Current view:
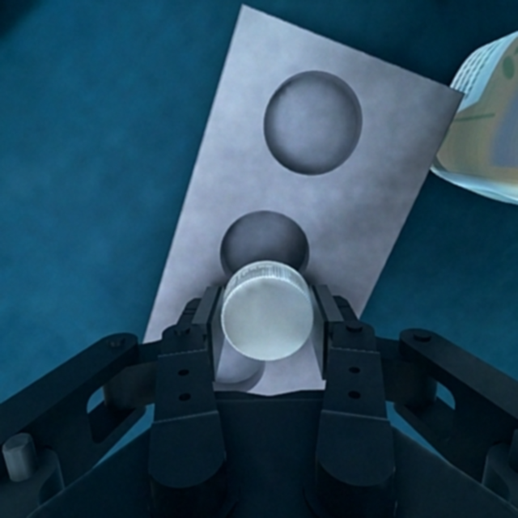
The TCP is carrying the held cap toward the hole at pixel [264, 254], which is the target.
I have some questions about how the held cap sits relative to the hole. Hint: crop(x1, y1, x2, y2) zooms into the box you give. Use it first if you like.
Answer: crop(180, 140, 460, 420)
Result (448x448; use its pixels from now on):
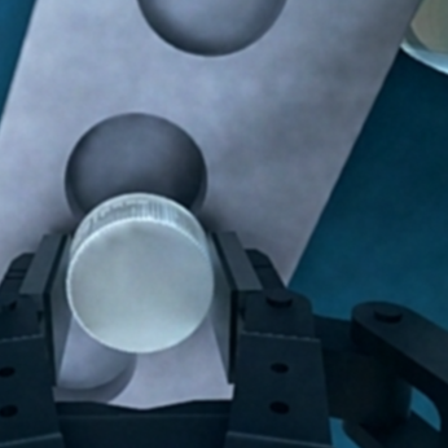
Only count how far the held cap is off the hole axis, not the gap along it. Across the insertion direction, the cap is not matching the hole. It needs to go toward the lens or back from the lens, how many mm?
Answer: Toward the lens, 19.5 mm.
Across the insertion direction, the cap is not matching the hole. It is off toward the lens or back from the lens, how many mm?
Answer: Back from the lens, 19.5 mm.
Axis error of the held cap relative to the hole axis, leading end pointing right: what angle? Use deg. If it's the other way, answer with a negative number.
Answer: 1
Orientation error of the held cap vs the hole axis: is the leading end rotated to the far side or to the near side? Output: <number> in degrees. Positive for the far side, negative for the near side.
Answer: 1
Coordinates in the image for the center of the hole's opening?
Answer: (135, 183)
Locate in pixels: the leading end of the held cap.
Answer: (139, 259)
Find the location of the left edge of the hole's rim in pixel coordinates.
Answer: (64, 186)
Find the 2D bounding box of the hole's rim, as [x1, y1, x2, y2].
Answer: [64, 112, 207, 249]
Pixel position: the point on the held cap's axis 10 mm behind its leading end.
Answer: (139, 275)
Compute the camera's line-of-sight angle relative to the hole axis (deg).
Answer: 16°
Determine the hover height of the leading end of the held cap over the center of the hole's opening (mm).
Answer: 4.9 mm
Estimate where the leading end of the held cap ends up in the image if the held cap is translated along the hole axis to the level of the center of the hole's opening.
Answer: (139, 252)
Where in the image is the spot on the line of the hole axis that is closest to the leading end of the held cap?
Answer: (136, 189)
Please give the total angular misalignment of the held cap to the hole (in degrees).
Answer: 1°
